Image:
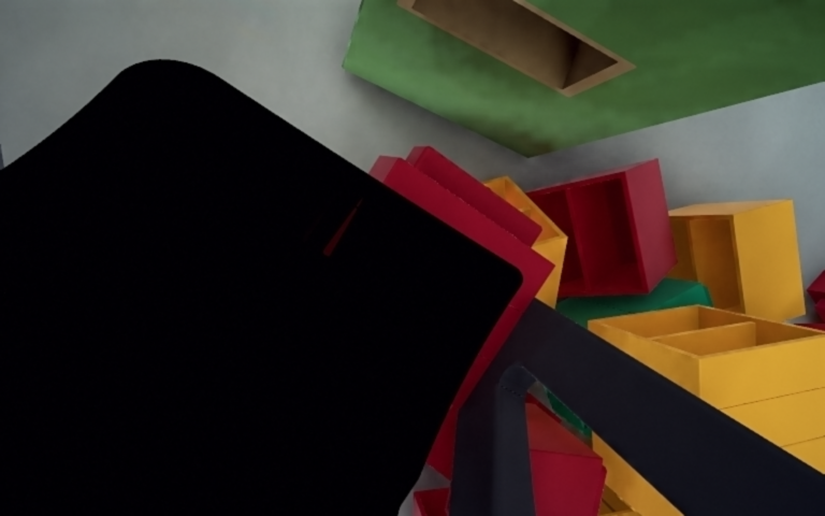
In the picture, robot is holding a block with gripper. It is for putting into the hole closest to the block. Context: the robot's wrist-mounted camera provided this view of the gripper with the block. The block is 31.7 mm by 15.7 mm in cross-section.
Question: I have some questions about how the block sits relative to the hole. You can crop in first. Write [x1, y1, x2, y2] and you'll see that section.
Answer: [370, 0, 800, 430]
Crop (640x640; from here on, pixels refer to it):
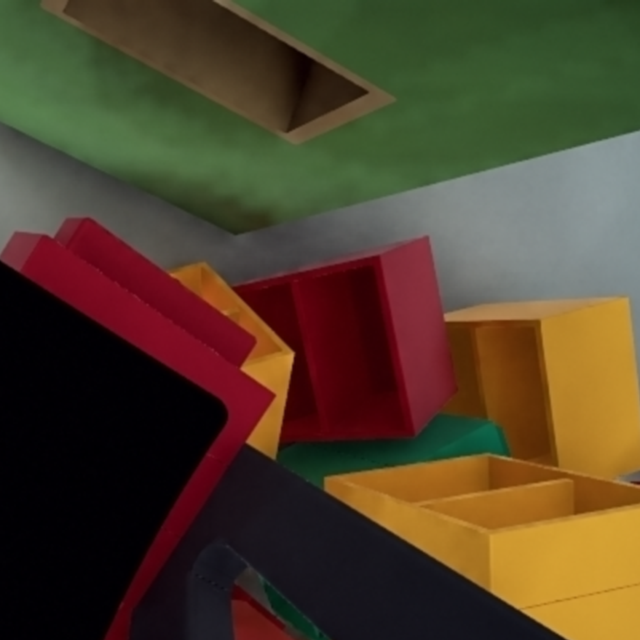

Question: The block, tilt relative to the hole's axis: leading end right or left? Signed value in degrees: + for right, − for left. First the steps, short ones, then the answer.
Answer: Leading end at x=164, y=277
10 mm back along its center line: x=116, y=352
If it were straight, that would be at x=132, y=360
The difference has a component of 18.3 px left
At about 8.83 px/mm, that's 18.3 / 8.83 = 2.1 mm
Its back end leans asin(2.1 / 10) = 12° that way, so its leading end points right
Final answer: 12

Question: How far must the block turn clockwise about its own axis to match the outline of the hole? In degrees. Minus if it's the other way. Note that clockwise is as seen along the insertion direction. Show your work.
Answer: Across its leading end, its midline runs from x=76, y=214 to x=243, y=334
Matched to the hole, that would run from x=74, y=214 to x=246, y=335
So it's rolled about 4° clockwise
Final answer: -4

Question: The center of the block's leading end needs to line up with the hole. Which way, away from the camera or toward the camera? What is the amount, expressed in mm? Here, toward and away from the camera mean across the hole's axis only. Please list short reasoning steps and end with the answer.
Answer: Leading end at x=164, y=277, hole at x=208, y=50
Gap along the axis ≈ 25.8 mm
Pushed straight in, it lands at x=245, y=65
Its miss has a component of 2.1 px away from the camera
Scale that way ≈ 4.76 px/mm
Offset = 2.1 / 4.76 = 0.4 mm
Final answer: 0.4 mm toward

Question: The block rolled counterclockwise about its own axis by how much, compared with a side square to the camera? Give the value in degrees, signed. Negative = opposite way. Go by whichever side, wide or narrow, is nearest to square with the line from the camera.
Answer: -22

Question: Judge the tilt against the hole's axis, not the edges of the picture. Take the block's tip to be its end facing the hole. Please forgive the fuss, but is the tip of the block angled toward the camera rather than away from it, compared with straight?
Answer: Yes

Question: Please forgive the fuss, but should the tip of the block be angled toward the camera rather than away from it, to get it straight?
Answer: No
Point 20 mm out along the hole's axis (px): x=146, y=215
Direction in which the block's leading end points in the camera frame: [0.54, -0.84, -0.06]
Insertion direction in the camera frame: [0.36, -0.93, 0.01]
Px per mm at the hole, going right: 8.8
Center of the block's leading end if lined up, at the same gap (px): x=127, y=262
